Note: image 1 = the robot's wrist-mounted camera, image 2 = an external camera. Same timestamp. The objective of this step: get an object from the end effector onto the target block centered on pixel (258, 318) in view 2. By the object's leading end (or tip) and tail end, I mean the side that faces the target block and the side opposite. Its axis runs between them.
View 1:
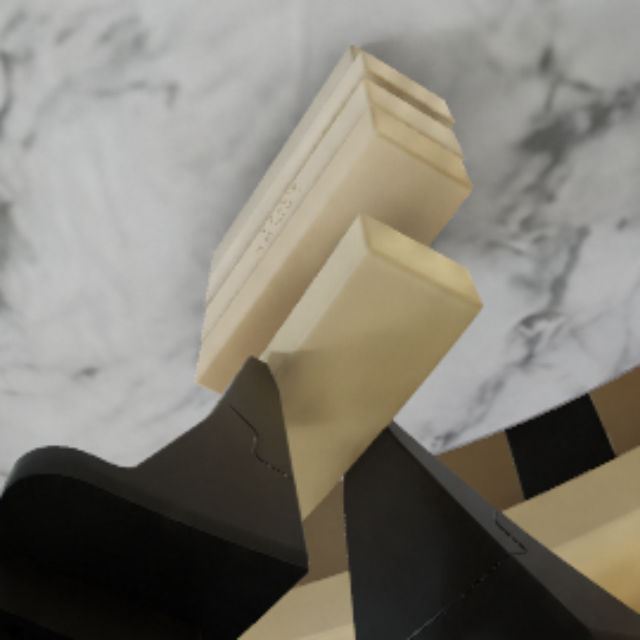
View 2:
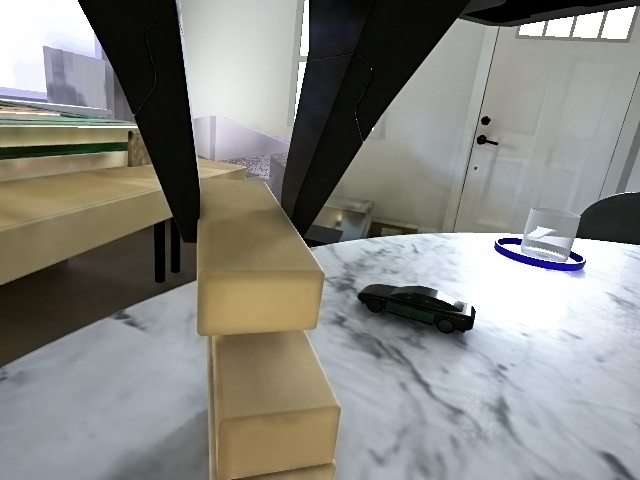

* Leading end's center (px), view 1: [310, 384]
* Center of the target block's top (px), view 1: [323, 296]
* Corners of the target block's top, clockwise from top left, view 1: [375, 127], [477, 188], [282, 425], [191, 383]
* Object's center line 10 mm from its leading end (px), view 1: [311, 415]
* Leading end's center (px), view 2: [241, 257]
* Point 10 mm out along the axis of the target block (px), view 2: [260, 284]
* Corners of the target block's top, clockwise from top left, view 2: [210, 268], [277, 267], [345, 407], [217, 424]
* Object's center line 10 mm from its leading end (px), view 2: [243, 224]
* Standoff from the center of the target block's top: 13.3 mm
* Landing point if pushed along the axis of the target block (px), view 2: [239, 299]
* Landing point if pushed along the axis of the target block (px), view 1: [309, 343]
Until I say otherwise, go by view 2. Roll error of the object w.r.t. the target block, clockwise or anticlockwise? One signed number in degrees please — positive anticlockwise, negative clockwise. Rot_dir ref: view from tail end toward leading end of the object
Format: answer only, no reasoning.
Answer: 1
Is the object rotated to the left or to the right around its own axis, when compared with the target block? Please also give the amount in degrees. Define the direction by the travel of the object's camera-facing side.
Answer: Right, 1°
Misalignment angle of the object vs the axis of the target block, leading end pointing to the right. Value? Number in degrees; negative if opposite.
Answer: -1
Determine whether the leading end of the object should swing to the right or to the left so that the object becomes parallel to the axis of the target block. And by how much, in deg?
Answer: Right, 1°
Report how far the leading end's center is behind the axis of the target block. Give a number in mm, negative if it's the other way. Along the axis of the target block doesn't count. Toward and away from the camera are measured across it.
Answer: 11.4
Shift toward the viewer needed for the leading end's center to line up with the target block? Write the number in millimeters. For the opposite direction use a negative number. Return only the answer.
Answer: 11.4
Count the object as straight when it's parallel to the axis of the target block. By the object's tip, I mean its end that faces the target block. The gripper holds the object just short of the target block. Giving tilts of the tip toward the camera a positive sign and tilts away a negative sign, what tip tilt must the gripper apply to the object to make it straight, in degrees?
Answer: +4°
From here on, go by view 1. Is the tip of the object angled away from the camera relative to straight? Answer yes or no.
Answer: yes
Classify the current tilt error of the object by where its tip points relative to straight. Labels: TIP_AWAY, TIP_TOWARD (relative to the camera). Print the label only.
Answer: TIP_AWAY
